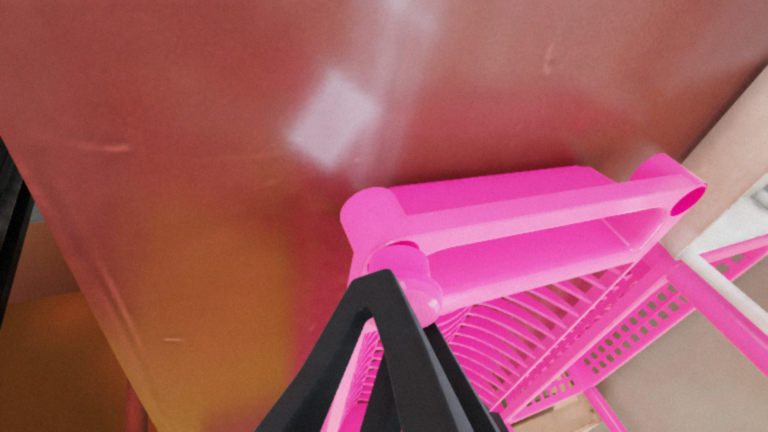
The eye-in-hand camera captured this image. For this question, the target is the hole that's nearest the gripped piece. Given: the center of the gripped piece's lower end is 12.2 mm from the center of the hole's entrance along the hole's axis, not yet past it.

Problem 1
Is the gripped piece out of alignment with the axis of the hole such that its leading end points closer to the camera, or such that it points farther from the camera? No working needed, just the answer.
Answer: farther

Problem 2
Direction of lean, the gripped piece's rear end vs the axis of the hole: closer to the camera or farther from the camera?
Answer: closer

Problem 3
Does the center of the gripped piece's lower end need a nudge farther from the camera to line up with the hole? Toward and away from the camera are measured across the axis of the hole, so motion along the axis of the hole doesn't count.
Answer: yes

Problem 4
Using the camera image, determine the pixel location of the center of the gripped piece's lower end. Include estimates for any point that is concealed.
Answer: (398, 264)

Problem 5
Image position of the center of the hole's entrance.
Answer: (393, 260)

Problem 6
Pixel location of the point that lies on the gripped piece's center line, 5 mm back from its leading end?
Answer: (399, 275)

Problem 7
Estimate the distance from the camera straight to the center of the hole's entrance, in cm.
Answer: 16.6 cm

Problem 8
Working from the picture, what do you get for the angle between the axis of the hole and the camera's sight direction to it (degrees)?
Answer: 58°

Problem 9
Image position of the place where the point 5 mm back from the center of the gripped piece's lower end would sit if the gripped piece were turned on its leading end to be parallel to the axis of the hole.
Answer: (404, 275)

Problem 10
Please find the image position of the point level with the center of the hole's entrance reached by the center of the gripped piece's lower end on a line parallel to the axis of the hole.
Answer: (386, 240)
